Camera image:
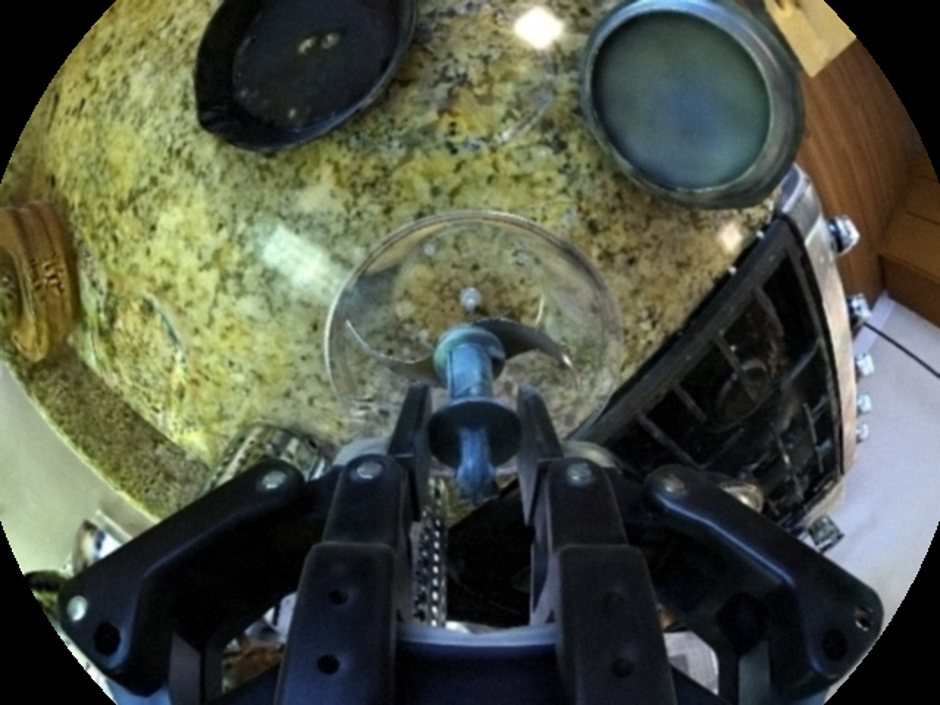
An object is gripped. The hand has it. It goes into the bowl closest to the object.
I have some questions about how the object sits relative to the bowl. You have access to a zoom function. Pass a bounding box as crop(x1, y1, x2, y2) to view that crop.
crop(110, 0, 690, 580)
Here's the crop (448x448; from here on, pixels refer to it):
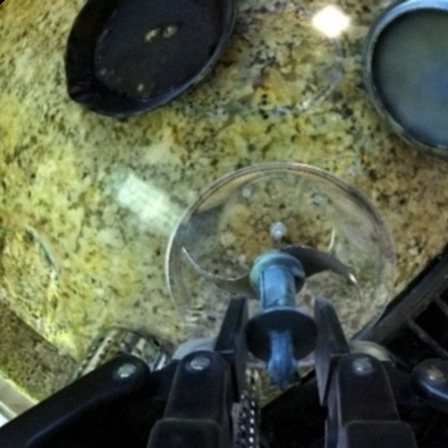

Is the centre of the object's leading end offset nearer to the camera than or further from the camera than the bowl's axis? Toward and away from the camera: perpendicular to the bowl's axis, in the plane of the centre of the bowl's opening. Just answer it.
Nearer

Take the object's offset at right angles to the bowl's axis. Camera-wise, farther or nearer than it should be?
Nearer

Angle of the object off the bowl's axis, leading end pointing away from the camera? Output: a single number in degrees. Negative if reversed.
-0.4

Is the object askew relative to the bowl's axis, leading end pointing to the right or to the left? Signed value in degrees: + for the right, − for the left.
+1.3

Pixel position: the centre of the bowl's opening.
(281, 286)

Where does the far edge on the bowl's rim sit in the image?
(286, 365)

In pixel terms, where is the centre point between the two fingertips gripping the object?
(281, 319)

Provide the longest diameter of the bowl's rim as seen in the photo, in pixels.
221 px

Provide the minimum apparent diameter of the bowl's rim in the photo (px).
197 px

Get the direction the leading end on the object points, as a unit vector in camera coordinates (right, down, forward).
[0.00, -0.47, 0.88]

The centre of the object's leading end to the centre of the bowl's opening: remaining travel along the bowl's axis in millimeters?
0.7 mm

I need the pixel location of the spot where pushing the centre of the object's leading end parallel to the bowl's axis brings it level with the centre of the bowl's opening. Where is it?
(277, 269)

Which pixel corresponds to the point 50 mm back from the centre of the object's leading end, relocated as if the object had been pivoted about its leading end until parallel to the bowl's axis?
(280, 329)
